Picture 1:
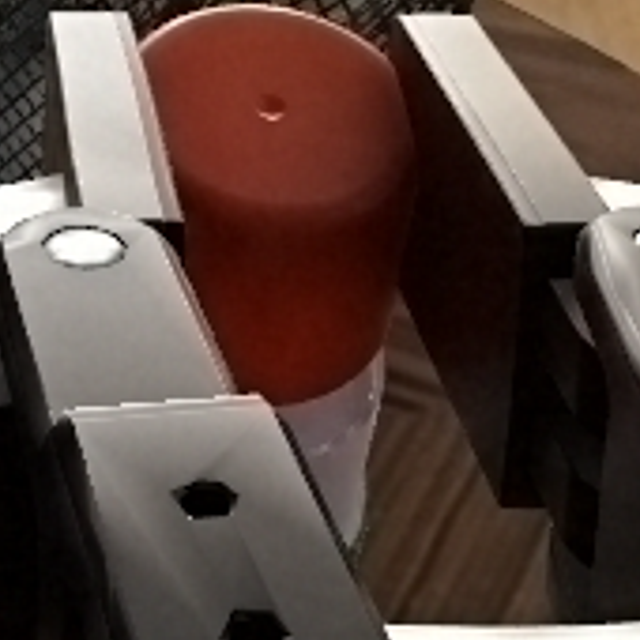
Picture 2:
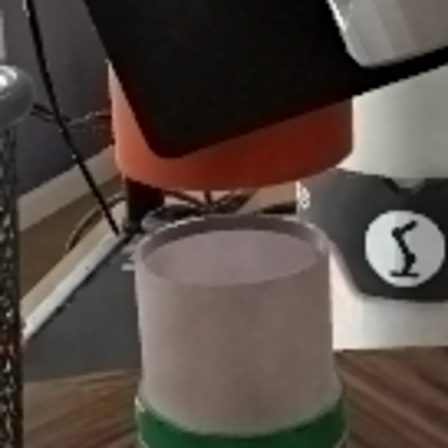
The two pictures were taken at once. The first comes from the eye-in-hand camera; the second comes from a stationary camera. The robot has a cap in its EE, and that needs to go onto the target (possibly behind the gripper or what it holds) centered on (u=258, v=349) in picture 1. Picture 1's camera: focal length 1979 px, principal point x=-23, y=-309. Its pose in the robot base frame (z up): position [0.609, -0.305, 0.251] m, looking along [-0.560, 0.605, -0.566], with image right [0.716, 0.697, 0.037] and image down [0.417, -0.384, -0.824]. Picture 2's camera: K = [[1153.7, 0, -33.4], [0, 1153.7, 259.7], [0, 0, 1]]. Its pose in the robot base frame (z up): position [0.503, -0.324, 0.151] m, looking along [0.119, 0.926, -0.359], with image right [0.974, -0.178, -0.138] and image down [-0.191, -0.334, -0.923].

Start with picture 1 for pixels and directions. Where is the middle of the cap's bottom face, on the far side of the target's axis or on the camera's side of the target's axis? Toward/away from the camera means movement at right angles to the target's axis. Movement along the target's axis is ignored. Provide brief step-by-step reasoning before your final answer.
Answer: Picture 1: leading end at x=241, y=280, target at x=258, y=349
Picture 2: leading end at x=232, y=154, target at x=229, y=246
Let g be the gap along the axis, d the offset away from picture 1's camera, and s the offset to the right in picture 1
s ≈ -2.6 mm
In picture 1 it looks 5.3 mm out along the axis: 0.62 g + 0.78 d + 0.01 s = 5.3
In picture 2 it looks 10.5 mm out along the axis: 0.93 g + 0.23 d + 0.29 s = 10.5
Solving: g = 13.0 mm, d = -3.5 mm
=> Camera's side
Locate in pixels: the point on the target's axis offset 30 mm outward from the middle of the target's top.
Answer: x=300, y=122
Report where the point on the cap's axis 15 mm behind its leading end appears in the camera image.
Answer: x=261, y=161
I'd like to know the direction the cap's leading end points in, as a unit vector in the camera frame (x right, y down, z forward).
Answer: [-0.04, 0.82, 0.56]
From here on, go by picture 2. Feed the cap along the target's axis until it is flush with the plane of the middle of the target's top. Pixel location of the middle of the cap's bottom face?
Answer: x=238, y=258
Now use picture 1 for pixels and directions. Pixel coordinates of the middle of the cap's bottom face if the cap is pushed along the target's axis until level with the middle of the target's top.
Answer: x=225, y=373
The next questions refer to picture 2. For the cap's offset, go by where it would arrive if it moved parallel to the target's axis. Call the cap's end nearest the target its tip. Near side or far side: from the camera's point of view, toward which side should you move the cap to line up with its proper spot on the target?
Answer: Far side
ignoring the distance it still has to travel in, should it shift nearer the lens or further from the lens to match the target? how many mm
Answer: further from the lens, 4.1 mm
